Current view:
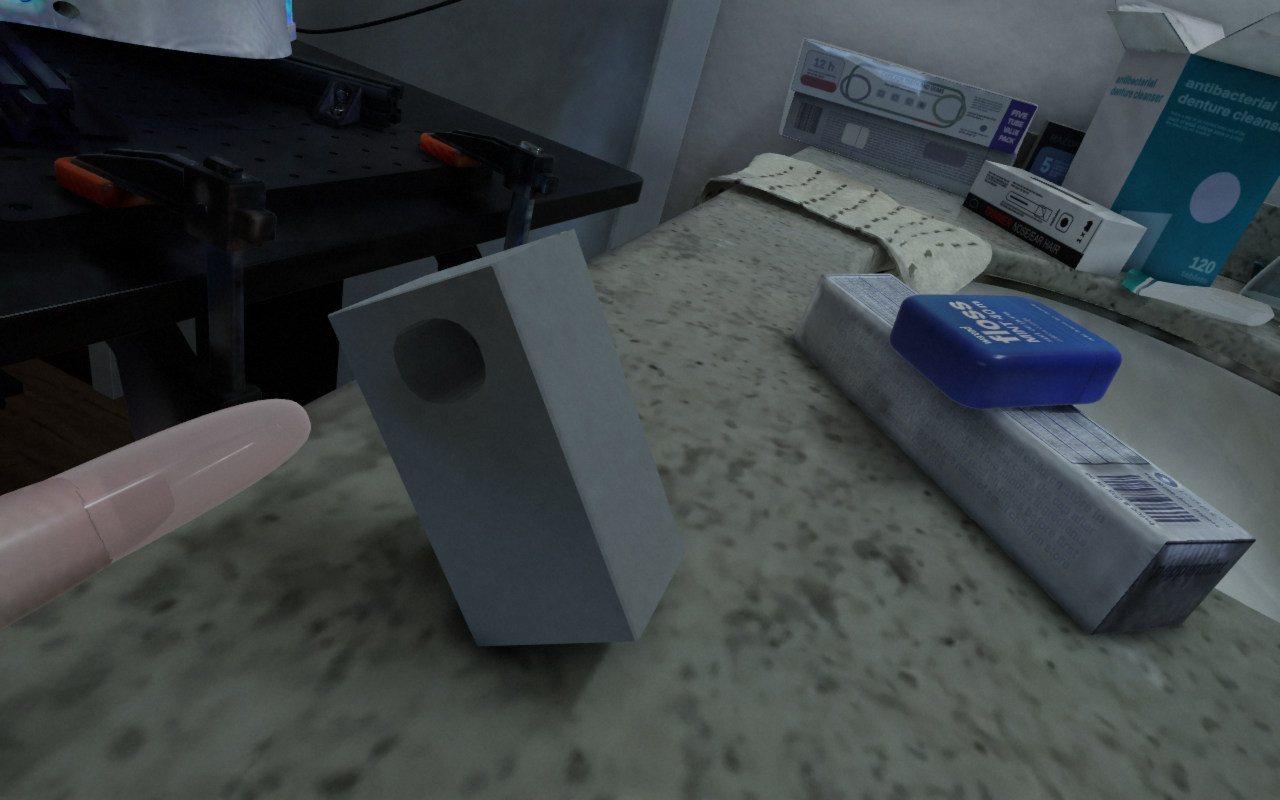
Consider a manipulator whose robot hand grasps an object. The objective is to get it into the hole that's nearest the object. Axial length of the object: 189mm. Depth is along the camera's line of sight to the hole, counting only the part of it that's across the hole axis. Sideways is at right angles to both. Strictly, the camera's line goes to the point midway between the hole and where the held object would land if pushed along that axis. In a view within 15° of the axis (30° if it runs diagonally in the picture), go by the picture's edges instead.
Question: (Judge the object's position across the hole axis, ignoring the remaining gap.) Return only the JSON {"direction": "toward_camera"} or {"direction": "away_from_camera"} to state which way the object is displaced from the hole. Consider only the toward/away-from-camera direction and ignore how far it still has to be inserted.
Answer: {"direction": "away_from_camera"}
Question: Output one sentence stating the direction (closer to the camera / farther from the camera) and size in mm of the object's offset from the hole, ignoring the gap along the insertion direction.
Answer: The object is 9 mm farther from the camera.
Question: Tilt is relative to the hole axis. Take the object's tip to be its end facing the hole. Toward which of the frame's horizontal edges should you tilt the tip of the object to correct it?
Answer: Toward the top edge
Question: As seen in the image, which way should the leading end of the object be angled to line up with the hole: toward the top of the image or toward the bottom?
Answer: top
